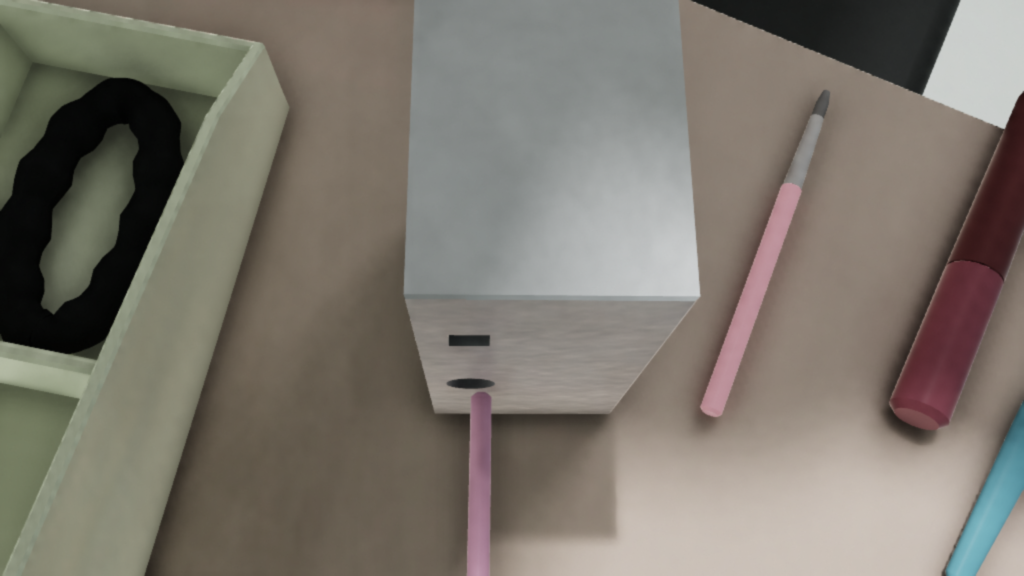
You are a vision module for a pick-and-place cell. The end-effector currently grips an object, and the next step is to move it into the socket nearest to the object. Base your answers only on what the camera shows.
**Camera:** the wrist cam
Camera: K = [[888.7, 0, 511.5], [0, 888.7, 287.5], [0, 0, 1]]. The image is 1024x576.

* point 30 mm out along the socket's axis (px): (469, 533)
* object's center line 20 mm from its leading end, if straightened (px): (480, 490)
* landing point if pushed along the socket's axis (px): (481, 388)
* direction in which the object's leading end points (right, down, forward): [0.00, -0.88, 0.48]
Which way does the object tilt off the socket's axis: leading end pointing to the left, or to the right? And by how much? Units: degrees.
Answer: 1 degree right
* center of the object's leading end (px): (481, 394)
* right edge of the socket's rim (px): (495, 383)
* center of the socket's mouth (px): (470, 383)
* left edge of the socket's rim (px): (446, 383)
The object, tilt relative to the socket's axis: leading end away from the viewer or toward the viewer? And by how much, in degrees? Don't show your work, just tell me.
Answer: 10 degrees away
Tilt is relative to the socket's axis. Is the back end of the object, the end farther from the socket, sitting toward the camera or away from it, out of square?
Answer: Toward the camera
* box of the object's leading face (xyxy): [470, 390, 491, 397]
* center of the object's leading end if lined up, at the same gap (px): (470, 389)
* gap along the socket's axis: 1.3 mm
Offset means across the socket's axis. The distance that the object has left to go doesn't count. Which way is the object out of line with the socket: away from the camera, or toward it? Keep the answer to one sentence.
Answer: It is out of line away from the camera.
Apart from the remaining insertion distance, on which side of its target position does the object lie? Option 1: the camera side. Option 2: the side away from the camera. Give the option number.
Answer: 2
